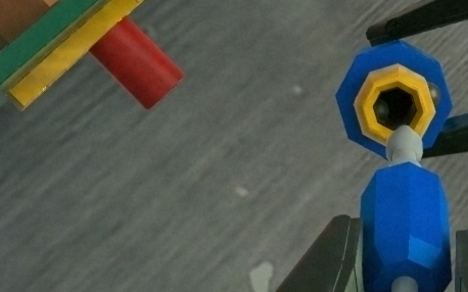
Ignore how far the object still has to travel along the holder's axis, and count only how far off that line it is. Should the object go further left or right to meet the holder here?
left

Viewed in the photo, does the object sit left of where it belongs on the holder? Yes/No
No

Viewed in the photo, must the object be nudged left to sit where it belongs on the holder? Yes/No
Yes

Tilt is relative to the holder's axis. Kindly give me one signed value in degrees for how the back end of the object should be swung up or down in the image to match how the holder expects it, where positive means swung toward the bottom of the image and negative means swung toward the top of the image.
-20.2°

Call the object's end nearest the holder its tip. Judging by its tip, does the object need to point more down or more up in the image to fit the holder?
down
